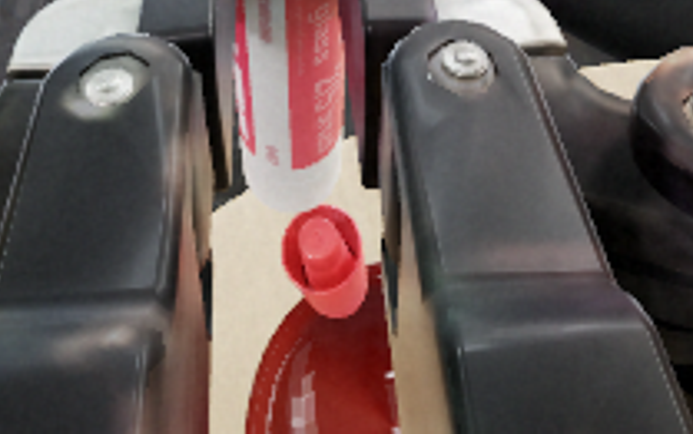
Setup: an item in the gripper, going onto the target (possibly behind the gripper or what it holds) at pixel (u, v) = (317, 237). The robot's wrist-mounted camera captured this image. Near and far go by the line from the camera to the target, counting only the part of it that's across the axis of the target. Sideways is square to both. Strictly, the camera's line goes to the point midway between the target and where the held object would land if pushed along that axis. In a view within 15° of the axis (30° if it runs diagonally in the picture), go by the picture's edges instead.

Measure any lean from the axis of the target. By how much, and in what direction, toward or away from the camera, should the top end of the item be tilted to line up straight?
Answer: 4.2° away from the camera
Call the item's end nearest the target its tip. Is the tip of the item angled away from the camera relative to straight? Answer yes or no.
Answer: yes
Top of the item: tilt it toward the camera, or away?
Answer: Away
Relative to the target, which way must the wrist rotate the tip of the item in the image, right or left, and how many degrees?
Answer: Right, 9.1 degrees
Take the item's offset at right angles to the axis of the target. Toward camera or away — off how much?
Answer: 3.6 mm toward the camera.
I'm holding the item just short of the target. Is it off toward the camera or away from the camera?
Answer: It's off toward the camera.
